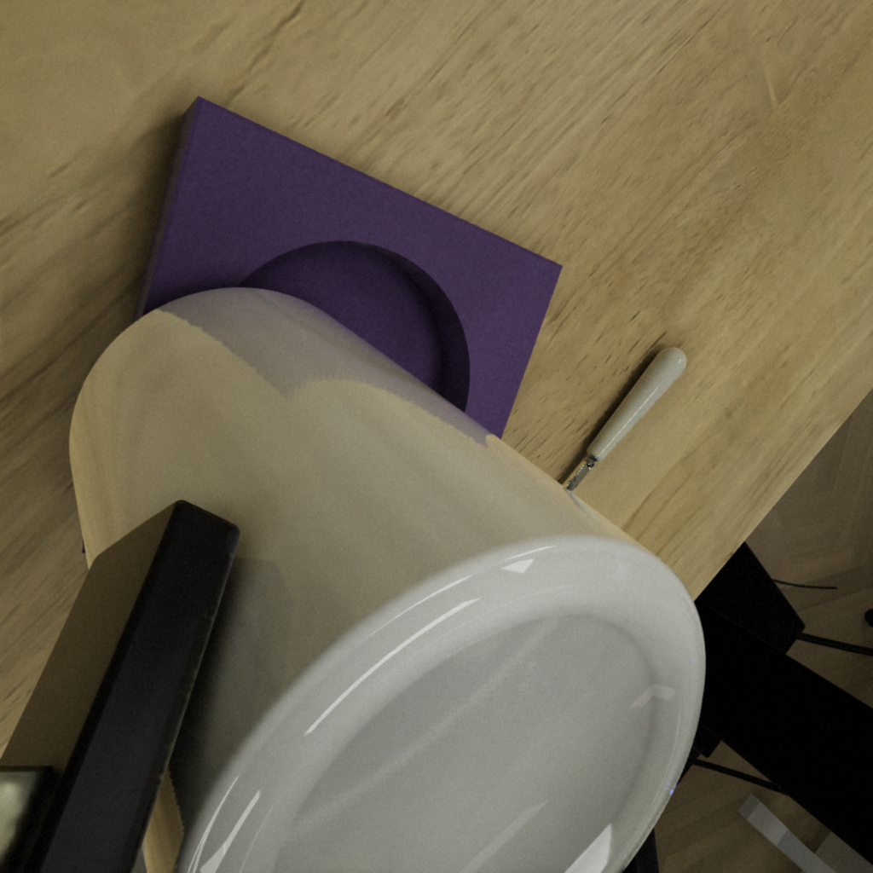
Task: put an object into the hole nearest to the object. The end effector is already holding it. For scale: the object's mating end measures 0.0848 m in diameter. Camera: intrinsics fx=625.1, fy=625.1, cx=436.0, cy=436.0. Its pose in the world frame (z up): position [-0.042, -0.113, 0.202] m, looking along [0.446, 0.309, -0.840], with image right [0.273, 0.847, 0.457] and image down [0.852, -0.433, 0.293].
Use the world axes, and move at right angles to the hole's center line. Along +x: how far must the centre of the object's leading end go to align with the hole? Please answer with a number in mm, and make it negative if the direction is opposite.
0.1
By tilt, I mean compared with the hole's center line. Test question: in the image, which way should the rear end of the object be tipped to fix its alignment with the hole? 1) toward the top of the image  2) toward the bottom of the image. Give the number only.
1
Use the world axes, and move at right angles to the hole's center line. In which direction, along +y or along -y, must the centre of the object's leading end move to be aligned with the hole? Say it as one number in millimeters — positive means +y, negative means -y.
32.5
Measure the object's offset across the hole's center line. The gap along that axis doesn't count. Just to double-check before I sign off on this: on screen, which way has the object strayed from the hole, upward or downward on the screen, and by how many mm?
Downward, 9.8 mm
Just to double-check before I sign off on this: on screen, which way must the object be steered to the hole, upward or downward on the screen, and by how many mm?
Upward, 9.8 mm
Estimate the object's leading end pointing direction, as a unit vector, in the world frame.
[-0.04, -0.01, -1.00]
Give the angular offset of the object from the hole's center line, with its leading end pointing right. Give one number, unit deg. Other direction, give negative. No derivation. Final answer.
-1
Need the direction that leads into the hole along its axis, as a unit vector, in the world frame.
[0.00, 0.00, -1.00]
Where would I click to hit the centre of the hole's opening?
(345, 392)
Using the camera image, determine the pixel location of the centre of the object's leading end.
(244, 442)
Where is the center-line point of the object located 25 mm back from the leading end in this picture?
(267, 475)
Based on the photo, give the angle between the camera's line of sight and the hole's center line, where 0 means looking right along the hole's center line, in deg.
24°
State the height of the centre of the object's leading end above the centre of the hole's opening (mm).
2.6 mm
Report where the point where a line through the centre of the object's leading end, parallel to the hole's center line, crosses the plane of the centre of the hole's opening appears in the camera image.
(242, 439)
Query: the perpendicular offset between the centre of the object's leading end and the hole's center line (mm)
32.5 mm
